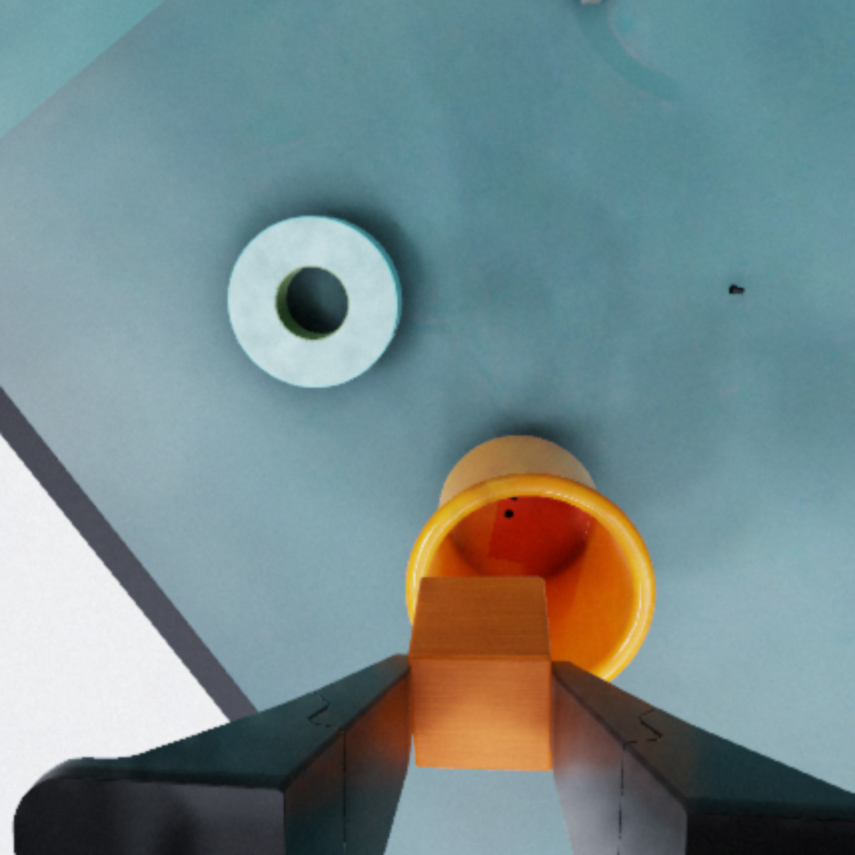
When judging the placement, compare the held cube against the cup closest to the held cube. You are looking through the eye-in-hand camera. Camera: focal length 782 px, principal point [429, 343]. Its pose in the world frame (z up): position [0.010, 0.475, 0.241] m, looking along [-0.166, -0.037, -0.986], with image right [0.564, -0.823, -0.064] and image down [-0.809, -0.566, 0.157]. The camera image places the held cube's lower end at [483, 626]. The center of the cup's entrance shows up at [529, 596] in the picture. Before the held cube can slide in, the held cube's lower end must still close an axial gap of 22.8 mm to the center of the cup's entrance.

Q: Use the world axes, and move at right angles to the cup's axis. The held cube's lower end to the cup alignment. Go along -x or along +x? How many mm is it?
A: 3 mm +x
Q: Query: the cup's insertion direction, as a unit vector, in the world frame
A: [0.00, 0.00, -1.00]
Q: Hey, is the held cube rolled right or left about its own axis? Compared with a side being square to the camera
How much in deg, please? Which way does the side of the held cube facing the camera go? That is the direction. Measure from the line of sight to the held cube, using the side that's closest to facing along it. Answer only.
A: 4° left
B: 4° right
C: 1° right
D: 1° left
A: A
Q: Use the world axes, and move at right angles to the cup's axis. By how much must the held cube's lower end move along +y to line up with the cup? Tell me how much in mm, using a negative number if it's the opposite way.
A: -12
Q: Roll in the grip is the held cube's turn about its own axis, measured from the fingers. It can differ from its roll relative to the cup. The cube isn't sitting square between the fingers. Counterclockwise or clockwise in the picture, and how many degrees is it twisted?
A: Counterclockwise, 3°
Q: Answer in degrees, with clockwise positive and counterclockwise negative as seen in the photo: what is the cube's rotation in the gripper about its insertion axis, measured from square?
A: -3°
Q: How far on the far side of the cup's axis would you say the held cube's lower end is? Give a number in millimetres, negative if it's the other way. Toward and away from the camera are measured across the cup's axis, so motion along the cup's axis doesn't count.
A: -5
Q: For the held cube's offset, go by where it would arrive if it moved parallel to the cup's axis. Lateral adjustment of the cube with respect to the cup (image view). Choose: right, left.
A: Right
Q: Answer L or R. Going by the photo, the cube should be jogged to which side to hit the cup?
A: R
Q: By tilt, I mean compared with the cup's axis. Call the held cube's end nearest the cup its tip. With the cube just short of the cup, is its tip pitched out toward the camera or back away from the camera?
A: Out toward the camera
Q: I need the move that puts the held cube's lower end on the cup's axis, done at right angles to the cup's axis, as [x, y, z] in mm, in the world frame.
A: [2.7, -11.7, 0.0]
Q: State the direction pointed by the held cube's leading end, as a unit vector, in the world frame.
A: [0.13, 0.06, -0.99]
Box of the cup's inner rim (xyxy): [424, 494, 637, 693]
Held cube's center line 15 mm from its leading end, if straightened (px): [484, 667]
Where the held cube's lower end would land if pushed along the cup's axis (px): [483, 577]
